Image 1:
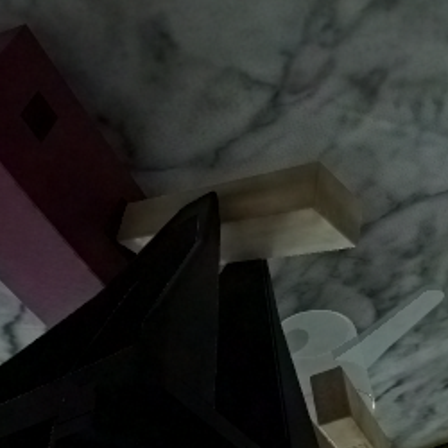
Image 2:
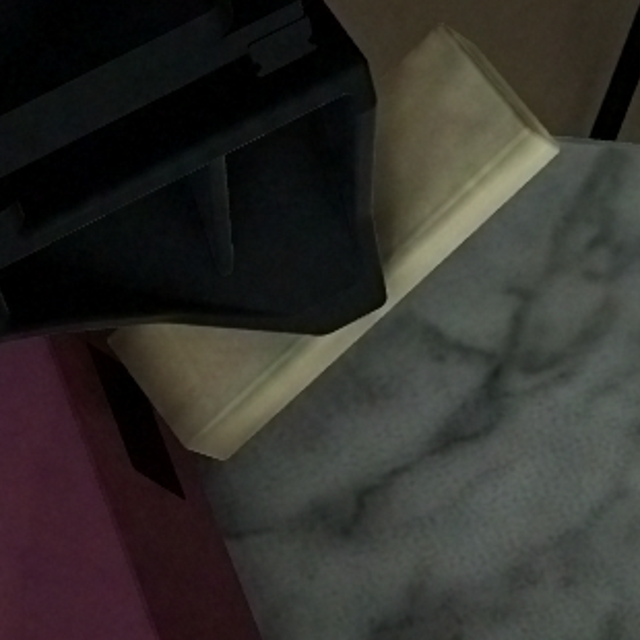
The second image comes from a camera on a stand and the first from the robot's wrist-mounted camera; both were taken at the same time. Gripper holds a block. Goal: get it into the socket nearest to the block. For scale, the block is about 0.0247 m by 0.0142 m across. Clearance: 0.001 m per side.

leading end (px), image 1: (145, 238)
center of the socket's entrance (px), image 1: (132, 238)
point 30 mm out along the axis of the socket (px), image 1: (206, 234)
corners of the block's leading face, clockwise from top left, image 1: (125, 202), (174, 235), (165, 272), (114, 240)
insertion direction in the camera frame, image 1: [-0.88, 0.10, 0.46]
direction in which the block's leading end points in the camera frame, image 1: [-0.79, 0.18, 0.58]
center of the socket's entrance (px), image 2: (136, 421)
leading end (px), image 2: (163, 401)
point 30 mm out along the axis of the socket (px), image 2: (284, 323)
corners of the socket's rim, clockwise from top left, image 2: (85, 340), (138, 375), (187, 501), (133, 469)
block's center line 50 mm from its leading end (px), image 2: (385, 193)
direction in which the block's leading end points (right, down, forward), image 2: [-0.72, 0.66, 0.22]
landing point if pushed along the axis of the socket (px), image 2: (135, 420)
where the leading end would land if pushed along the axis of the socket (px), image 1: (132, 239)

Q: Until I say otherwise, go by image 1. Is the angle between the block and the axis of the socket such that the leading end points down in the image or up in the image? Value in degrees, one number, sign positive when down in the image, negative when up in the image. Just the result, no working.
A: 4

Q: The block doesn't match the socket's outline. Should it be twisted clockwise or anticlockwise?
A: clockwise

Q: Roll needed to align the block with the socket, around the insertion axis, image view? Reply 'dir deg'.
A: cw 13

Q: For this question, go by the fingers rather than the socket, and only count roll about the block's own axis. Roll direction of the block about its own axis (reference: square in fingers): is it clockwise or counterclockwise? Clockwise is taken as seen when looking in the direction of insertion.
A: counterclockwise

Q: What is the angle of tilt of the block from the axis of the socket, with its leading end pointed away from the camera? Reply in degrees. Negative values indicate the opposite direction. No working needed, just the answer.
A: 9

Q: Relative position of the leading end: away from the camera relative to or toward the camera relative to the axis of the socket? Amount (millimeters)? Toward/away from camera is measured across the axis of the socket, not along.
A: toward, 0.1 mm

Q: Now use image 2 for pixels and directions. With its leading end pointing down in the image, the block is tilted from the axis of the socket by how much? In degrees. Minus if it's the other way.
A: 9

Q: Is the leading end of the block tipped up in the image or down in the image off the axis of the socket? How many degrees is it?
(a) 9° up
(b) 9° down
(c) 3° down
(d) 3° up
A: b
